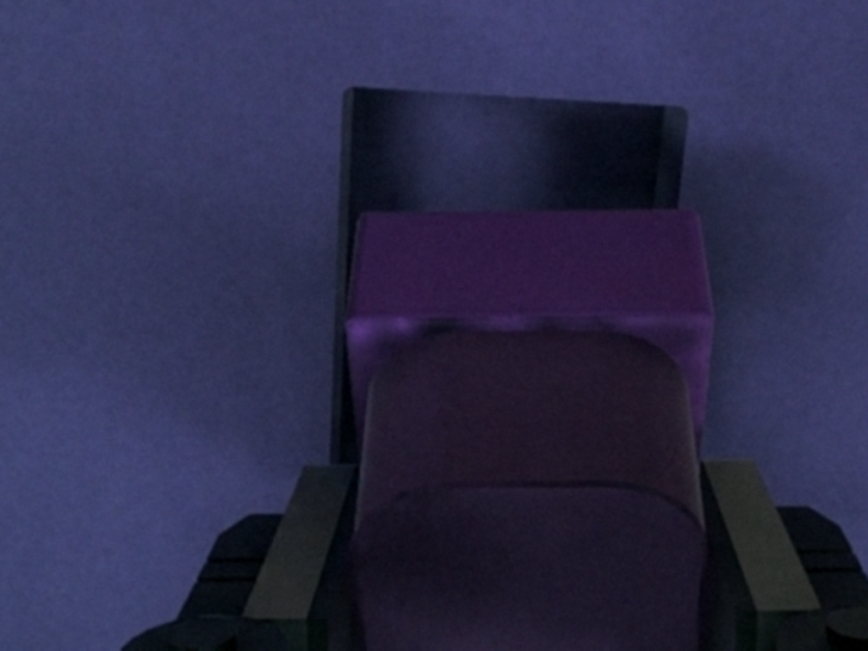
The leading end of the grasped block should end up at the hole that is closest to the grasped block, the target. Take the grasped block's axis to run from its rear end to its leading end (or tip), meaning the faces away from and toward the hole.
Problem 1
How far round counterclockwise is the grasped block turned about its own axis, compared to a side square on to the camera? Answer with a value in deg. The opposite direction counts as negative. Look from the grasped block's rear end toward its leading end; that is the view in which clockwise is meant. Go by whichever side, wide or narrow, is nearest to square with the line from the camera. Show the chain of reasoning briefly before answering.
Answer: Across its leading end, its midline runs from [377, 439] to [679, 437]
Square to the camera, that would run from [377, 439] to [679, 436]
So it's rolled about 0°
Answer: 0
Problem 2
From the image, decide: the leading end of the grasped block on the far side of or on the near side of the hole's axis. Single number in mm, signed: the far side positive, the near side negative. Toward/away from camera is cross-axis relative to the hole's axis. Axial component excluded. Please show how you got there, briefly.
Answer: Leading end at [528, 438], hole at [494, 383]
Gap along the axis ≈ 11.9 mm
Pushed straight in, it lands at [525, 384]
Its miss has a component of 2.8 px to the far side
Scale that way ≈ 7.99 px/mm
Offset = 2.8 / 7.99 = 0.4 mm
Answer: 0.4
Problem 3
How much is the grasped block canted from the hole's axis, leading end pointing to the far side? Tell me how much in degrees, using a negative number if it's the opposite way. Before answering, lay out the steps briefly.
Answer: If it were straight, the grasped block would be seen about 30° from end-on
It's seen about 48° from end-on
Its rear end leans 48 - 30 = 18° to the far side, so its leading end points to the near side
Answer: -18
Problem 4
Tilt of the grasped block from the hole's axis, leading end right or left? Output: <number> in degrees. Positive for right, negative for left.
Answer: 2
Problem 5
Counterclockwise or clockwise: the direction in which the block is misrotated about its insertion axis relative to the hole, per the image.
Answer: counterclockwise
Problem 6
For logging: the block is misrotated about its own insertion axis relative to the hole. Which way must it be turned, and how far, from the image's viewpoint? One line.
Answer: clockwise 5 degrees
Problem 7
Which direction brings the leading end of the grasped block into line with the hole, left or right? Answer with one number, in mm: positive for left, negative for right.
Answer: 3.4
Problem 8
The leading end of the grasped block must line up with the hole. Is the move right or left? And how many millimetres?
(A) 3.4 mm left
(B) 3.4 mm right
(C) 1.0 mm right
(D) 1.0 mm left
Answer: A
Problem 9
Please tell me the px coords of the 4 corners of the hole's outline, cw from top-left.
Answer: [343, 84], [689, 107], [626, 643], [321, 630]
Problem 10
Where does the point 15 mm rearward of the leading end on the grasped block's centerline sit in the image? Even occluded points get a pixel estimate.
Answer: [529, 554]
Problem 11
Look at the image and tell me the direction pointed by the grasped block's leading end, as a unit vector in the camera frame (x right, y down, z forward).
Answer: [-0.01, -0.61, 0.79]
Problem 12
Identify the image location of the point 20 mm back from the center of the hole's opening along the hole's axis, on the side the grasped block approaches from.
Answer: [497, 477]
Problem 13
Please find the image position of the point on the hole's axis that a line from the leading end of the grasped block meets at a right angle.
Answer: [496, 437]
